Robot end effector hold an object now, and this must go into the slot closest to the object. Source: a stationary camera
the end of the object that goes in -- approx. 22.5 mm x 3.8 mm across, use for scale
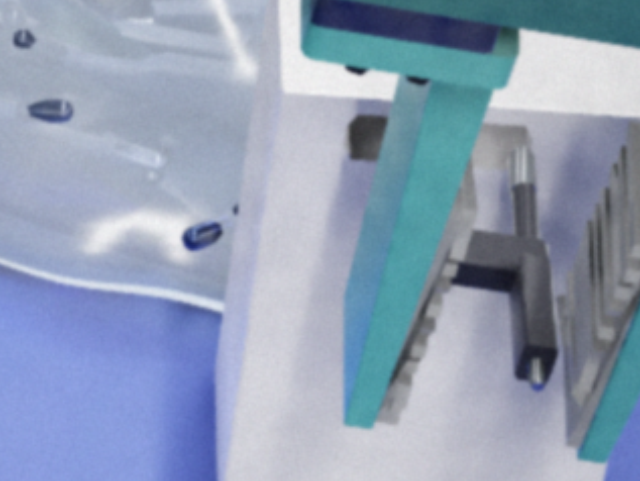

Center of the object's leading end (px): (458, 141)
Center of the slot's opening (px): (438, 142)
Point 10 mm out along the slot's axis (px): (441, 188)
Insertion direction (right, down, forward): [-0.08, -0.69, 0.72]
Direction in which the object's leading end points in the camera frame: [-0.07, -0.69, 0.72]
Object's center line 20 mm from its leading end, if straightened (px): (465, 234)
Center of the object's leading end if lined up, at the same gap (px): (438, 155)
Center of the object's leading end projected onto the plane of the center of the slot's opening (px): (458, 128)

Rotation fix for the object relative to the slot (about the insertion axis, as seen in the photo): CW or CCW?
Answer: CCW

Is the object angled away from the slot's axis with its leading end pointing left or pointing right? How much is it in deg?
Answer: 0.5° right

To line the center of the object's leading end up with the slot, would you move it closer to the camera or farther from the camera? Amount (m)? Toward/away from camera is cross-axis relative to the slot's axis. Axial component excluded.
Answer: 0.002 m farther

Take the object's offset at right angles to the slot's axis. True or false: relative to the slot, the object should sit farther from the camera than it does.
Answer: True

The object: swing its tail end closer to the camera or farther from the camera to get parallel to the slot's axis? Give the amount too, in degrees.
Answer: 0.3° closer
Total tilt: 0.6°
